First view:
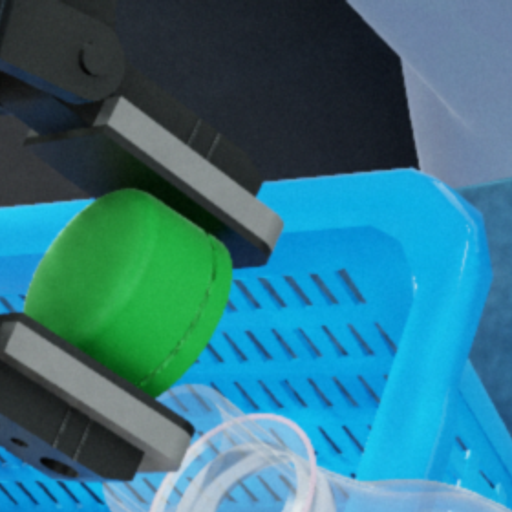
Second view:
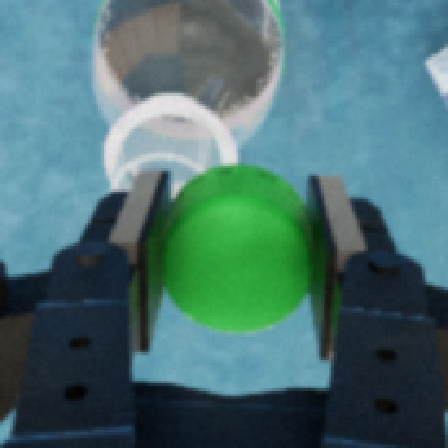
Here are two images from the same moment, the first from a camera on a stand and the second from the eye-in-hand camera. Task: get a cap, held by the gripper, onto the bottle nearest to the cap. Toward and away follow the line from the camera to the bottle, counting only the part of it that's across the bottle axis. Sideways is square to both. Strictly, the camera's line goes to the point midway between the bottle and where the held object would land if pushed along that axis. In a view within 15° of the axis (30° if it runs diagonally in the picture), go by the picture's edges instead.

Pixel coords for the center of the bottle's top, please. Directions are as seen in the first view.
(166, 453)
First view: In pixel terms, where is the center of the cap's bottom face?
(163, 323)
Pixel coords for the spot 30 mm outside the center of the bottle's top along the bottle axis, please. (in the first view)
(46, 355)
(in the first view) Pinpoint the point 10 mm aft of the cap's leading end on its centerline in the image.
(116, 290)
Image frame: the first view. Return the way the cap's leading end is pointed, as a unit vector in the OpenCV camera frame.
[0.70, 0.48, 0.53]
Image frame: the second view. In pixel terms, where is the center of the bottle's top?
(164, 200)
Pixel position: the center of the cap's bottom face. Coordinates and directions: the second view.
(237, 231)
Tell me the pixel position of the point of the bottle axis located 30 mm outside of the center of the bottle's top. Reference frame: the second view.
(149, 290)
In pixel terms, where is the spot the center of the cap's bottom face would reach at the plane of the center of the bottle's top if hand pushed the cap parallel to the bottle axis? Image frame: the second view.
(238, 200)
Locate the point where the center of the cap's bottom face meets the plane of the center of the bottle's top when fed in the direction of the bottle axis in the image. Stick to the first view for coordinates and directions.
(206, 360)
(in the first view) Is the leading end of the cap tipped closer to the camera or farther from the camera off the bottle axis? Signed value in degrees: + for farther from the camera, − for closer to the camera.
-10
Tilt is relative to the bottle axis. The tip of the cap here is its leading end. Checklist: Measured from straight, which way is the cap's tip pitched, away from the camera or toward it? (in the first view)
The tip is pitched 10° toward the camera.
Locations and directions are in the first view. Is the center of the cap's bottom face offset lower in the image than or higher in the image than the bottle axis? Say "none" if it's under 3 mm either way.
Higher
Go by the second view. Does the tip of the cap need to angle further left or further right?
Further left
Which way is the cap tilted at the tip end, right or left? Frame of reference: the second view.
Right
